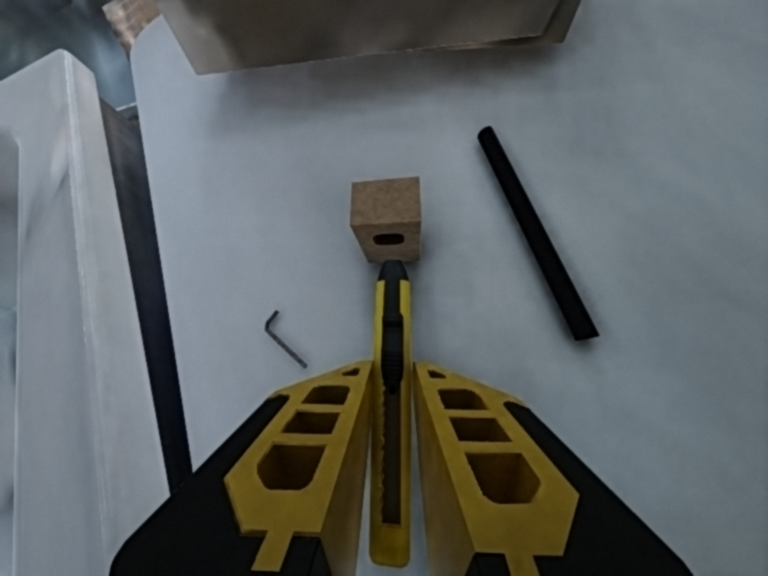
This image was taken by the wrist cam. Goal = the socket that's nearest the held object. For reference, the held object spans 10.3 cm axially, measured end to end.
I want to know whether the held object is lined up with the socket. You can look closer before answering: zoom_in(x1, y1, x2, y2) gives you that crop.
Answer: zoom_in(300, 180, 520, 400)
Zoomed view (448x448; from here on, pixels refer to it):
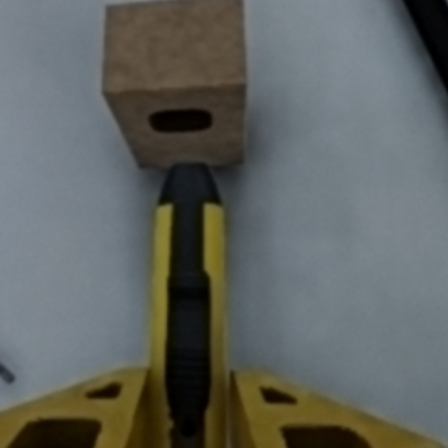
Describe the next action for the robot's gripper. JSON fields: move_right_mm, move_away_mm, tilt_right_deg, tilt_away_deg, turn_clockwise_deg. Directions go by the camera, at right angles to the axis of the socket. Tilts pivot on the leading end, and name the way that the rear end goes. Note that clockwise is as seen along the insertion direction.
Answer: {"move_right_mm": -2.3, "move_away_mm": 5.8, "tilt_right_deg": 1, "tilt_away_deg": 3, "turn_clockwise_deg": 0}
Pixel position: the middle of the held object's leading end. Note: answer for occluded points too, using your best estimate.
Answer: (190, 169)
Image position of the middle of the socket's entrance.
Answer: (180, 121)
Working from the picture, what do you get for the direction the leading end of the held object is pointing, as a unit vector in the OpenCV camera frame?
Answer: [0.02, -0.94, 0.34]
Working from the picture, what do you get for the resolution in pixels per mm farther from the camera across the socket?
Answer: 2.0
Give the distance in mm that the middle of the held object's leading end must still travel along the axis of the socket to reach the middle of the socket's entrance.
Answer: 15.0 mm
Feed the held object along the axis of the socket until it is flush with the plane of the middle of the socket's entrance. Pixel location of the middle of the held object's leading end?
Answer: (189, 109)
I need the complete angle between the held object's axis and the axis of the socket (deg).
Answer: 3.4°
